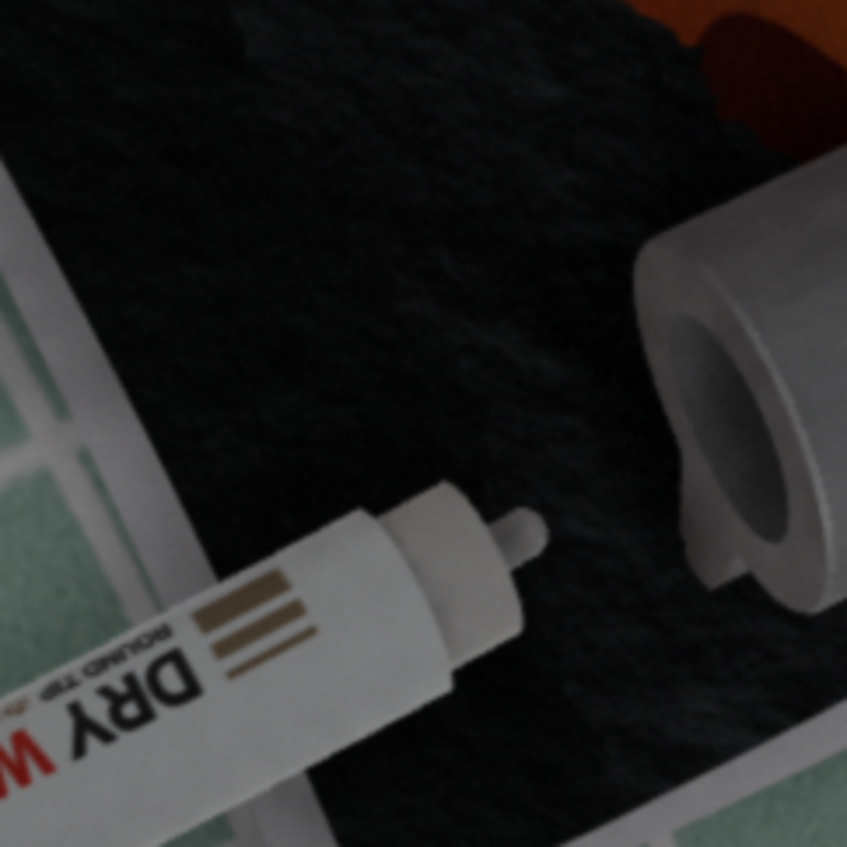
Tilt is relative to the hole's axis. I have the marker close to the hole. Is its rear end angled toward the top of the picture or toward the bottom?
Bottom

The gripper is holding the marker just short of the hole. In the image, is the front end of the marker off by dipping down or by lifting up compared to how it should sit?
up

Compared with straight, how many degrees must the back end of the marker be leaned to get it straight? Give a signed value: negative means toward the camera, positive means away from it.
+5°

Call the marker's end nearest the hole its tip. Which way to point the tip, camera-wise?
Toward the camera.

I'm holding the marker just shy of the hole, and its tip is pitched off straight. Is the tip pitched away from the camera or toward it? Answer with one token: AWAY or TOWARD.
AWAY
